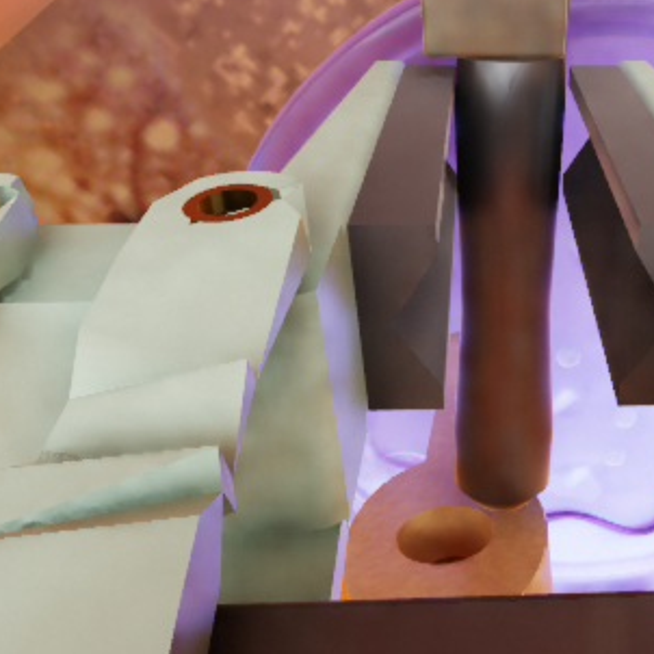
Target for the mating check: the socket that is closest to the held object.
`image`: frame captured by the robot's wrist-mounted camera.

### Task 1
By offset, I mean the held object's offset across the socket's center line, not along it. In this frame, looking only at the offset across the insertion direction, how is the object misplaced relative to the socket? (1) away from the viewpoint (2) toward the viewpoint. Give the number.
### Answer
1
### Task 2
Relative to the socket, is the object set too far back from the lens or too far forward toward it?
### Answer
Too far back from the lens, 3.2 mm.
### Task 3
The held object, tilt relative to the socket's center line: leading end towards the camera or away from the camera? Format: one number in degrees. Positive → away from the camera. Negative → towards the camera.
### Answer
4
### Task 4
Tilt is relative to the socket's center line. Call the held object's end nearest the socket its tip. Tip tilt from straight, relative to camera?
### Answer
4° away from the camera.
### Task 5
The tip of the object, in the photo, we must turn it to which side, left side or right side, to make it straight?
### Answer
right
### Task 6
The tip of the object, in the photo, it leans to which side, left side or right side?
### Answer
left
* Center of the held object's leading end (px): (502, 499)
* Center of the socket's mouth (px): (445, 533)
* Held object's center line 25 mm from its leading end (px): (503, 410)
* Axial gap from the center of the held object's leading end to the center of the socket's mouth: 2.6 mm
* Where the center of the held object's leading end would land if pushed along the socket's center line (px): (503, 508)
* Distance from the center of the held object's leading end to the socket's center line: 12.9 mm
